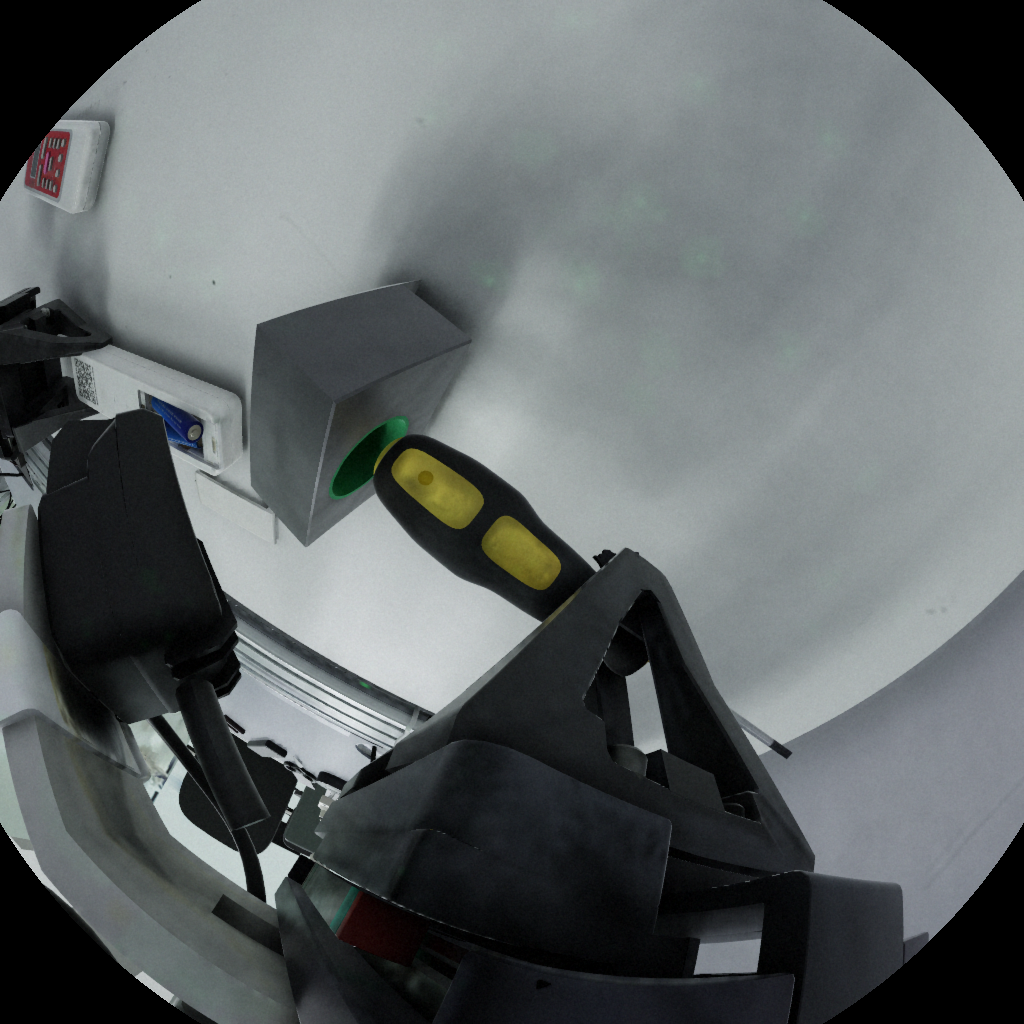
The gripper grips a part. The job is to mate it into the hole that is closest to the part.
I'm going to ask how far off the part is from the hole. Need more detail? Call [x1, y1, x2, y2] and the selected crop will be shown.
[290, 330, 630, 670]
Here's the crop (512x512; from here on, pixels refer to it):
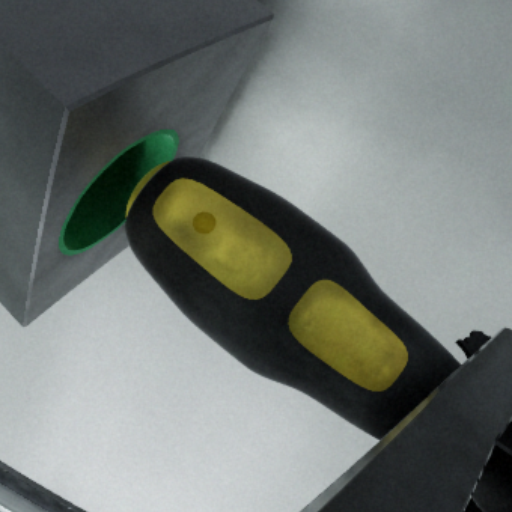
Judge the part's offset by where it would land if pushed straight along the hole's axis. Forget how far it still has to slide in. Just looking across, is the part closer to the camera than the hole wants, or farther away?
closer
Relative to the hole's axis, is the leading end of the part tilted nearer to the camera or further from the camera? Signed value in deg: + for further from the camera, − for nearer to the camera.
1.4
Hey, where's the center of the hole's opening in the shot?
[120, 193]
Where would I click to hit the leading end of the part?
[142, 184]
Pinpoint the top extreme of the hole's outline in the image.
[173, 137]
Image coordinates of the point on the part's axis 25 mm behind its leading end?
[256, 274]
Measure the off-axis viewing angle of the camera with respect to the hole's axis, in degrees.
71.3
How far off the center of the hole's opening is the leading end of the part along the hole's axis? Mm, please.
4 mm
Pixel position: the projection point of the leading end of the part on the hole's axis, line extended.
[133, 206]
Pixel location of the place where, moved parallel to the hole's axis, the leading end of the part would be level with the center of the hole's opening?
[128, 171]
